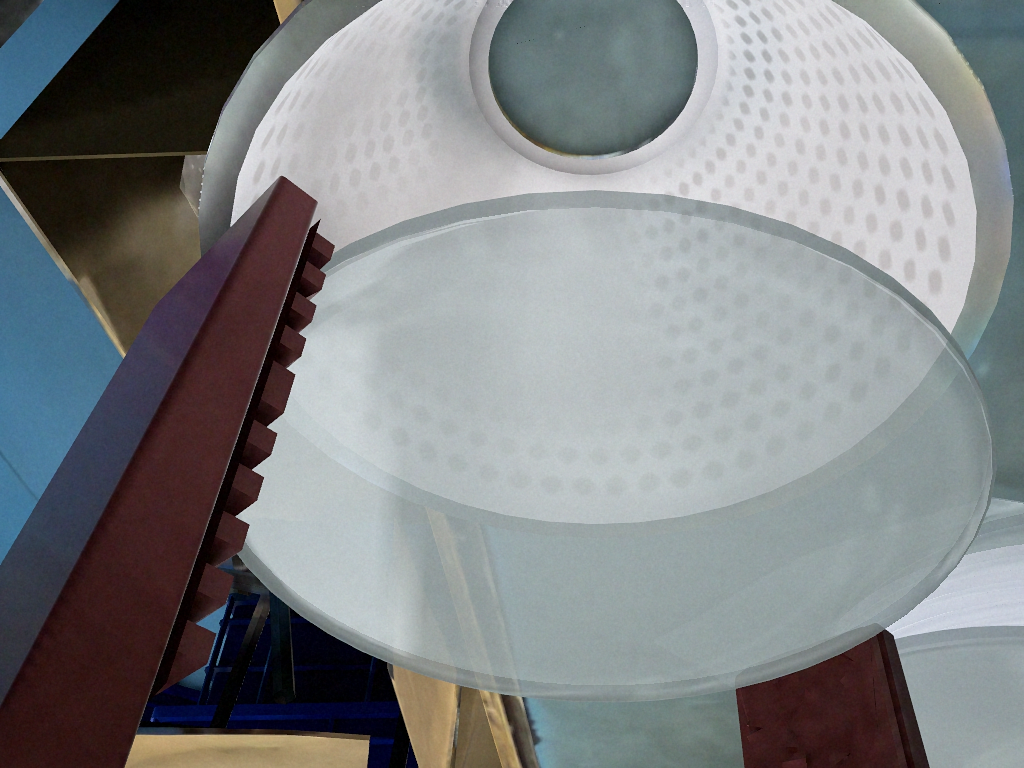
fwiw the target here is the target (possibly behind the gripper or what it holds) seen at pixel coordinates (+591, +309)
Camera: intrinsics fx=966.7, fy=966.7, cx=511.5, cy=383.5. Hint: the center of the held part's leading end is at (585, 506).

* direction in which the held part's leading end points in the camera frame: [0.06, -0.71, 0.70]
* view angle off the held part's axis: 53 degrees
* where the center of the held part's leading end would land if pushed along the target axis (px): (585, 470)
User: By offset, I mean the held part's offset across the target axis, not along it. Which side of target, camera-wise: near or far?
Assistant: Far.
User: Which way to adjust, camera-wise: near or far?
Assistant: Near.
